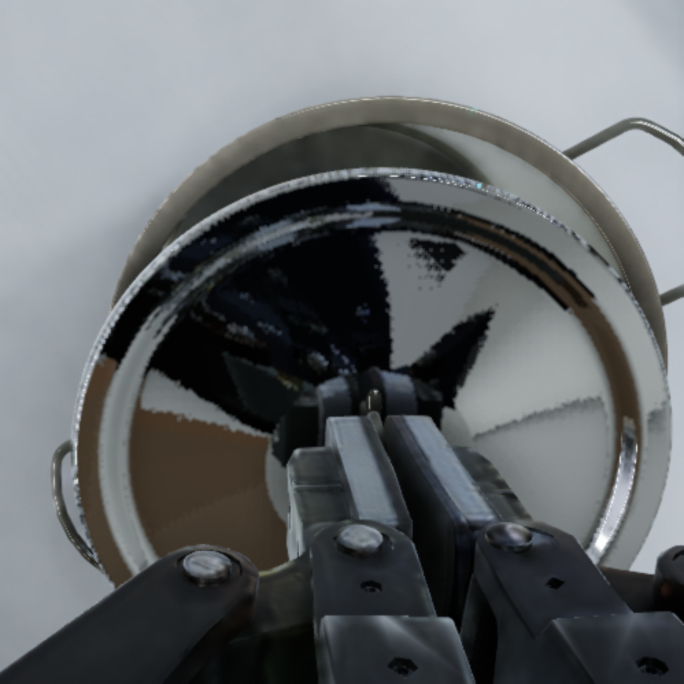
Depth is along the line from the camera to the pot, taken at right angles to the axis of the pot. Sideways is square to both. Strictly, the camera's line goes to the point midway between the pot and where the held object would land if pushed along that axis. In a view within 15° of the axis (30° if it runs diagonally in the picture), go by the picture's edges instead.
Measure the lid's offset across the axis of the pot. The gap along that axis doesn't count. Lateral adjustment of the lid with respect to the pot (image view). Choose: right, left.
Right
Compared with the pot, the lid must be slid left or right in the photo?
Right
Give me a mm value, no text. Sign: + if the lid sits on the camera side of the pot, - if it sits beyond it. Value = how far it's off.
-9.5
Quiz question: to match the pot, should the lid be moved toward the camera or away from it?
Toward it
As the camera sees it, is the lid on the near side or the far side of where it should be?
the far side
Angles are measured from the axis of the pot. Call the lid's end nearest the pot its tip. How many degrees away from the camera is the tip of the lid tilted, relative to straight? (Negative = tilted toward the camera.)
-7°
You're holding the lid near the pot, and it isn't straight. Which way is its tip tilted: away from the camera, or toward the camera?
toward
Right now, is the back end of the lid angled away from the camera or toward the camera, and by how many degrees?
Away from the camera, 7 degrees
